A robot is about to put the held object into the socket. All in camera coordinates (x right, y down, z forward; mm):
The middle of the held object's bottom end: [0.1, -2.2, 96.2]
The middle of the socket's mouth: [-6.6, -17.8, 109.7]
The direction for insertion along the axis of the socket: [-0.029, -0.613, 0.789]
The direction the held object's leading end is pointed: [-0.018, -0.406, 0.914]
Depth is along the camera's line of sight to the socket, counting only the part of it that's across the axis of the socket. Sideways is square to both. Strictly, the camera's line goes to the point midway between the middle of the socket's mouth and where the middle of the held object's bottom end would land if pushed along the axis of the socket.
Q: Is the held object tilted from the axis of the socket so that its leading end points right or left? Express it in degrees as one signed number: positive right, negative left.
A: 0.7

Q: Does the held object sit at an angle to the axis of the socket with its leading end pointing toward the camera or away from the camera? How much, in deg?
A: away, 13.9 degrees

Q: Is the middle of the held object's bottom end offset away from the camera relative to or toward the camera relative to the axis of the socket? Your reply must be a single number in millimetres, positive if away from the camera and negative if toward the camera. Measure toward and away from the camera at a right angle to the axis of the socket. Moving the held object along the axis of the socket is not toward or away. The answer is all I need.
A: 3.9

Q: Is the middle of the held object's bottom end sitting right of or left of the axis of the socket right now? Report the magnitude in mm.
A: right, 6.2 mm
